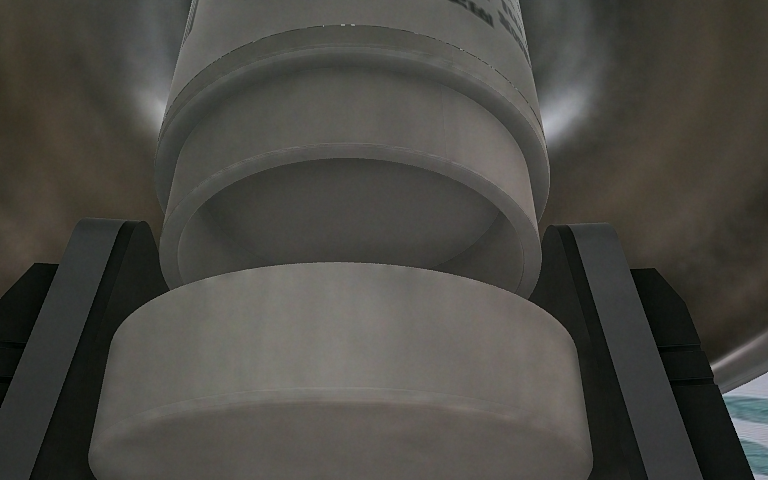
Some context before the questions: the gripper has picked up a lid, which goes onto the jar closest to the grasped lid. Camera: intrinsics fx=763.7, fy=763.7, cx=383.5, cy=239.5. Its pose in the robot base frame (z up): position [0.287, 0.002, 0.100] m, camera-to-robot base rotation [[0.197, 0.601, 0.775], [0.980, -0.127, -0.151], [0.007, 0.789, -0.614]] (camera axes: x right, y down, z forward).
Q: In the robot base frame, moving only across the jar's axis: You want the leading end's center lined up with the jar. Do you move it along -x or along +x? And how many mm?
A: 6 mm -x

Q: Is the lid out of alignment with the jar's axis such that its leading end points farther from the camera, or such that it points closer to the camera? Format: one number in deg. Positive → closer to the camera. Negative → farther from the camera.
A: 6

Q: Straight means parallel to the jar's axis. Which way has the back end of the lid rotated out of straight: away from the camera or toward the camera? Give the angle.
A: Away from the camera, 6°

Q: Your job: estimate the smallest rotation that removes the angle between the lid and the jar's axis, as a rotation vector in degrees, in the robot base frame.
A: [-1, -6, 0]

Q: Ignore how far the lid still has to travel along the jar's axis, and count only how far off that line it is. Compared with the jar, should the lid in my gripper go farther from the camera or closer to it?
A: It should go closer to the camera.

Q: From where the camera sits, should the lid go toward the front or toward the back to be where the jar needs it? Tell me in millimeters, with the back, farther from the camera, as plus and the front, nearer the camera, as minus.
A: -6 mm

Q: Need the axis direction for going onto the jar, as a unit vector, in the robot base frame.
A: [0.00, 0.00, -1.00]
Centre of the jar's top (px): (351, 278)
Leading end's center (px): (346, 375)
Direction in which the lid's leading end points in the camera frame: [-0.01, -0.85, 0.53]
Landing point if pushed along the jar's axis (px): (348, 306)
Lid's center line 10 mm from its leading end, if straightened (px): (344, 461)
